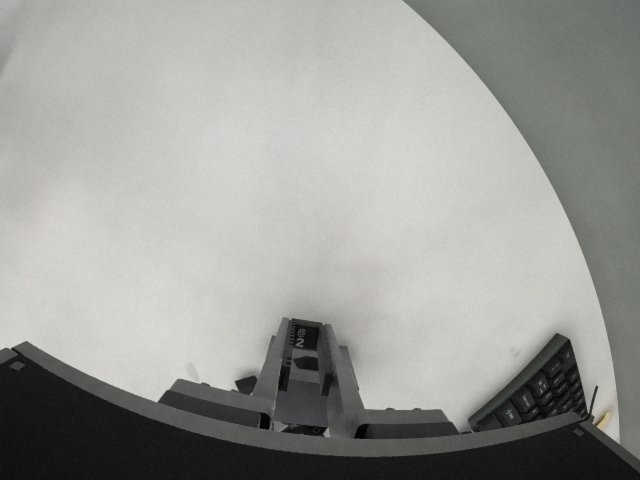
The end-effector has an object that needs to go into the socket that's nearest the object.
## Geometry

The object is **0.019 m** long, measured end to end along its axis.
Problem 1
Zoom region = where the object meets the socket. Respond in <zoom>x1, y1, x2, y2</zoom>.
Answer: <zoom>230, 310, 360, 440</zoom>
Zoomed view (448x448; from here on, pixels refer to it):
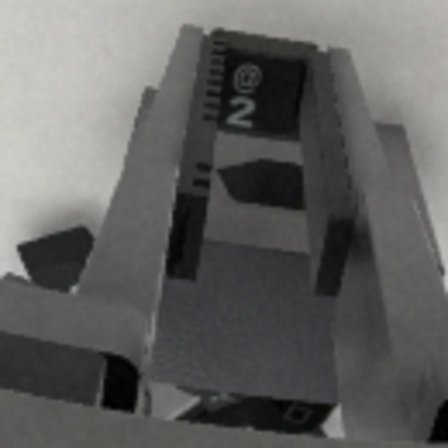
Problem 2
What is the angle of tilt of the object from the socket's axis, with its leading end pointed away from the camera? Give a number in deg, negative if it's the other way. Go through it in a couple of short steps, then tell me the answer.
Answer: Leading end at (248, 139)
10 mm back along its center line: (257, 85)
If it were straight, that would be at (258, 87)
The difference has a component of 2.0 px farther from the camera
At about 2.49 px/mm, that's 2.0 / 2.49 = 0.8 mm
Its back end leans asin(0.8 / 10) = 5° that way, so its leading end points closer to the camera
Answer: -5
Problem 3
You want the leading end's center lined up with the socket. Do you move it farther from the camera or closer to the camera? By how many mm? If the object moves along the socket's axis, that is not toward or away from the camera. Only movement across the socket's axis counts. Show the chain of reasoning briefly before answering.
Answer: Leading end at (248, 139), socket at (280, 183)
Gap along the axis ≈ 11.9 mm
Pushed straight in, it lands at (237, 197)
Its miss has a component of 21.2 px closer to the camera
Scale that way ≈ 2.8 px/mm
Offset = 21.2 / 2.8 = 7.6 mm
Answer: farther, 7.6 mm
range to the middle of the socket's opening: 18.5 cm
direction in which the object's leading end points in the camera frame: [-0.17, 0.99, 0.02]
